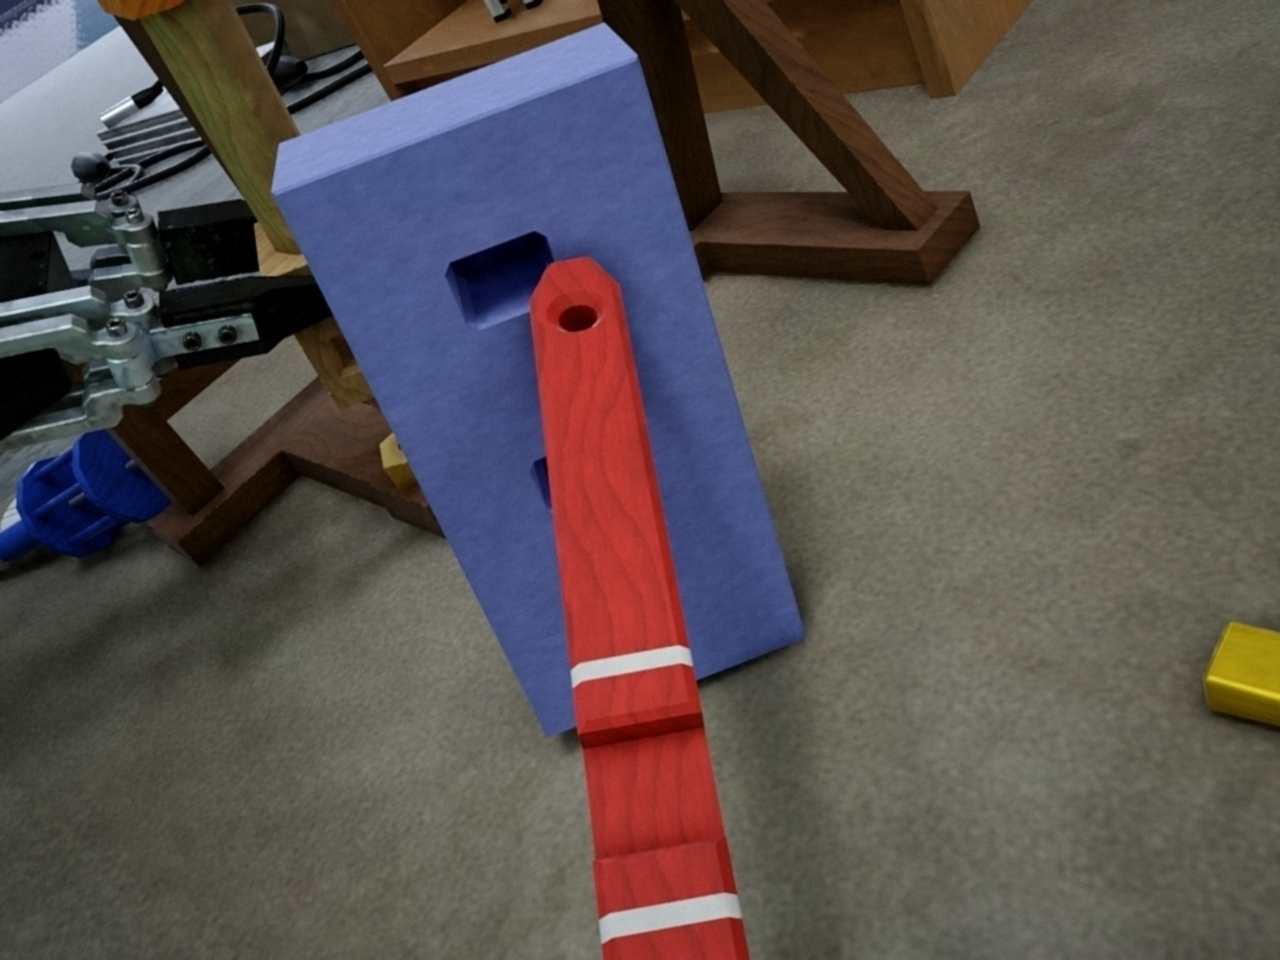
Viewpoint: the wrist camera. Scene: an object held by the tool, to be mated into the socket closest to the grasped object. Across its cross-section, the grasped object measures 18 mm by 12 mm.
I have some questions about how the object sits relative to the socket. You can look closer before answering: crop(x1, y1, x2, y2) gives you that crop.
crop(360, 90, 800, 530)
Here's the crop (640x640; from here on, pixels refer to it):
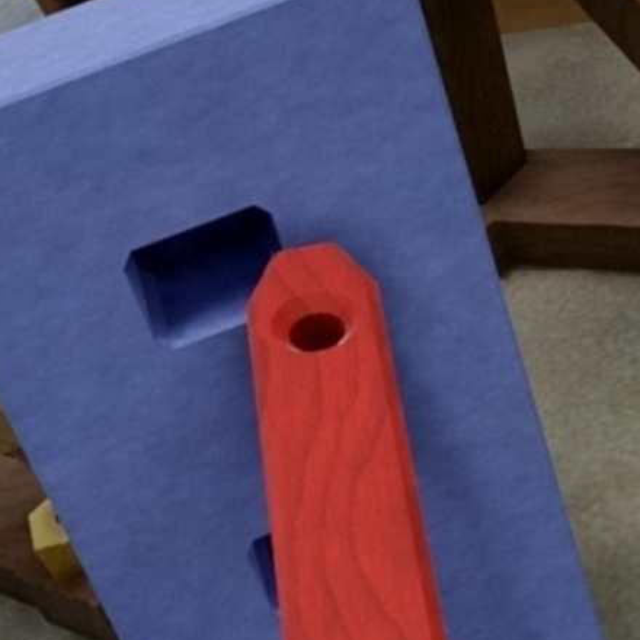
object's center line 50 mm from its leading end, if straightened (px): (381, 434)
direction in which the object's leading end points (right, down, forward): [-0.14, -0.75, 0.64]
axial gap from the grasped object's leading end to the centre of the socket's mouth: 4 mm
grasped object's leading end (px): (309, 273)
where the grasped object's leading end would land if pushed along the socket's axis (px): (304, 262)
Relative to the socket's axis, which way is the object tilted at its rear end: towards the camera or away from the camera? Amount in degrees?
away, 15°
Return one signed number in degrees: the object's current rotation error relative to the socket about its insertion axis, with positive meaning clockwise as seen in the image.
7
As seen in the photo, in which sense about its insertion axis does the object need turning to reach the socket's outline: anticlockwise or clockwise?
anticlockwise
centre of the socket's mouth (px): (212, 278)
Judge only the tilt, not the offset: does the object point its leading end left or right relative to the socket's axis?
right
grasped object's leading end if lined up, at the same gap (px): (215, 289)
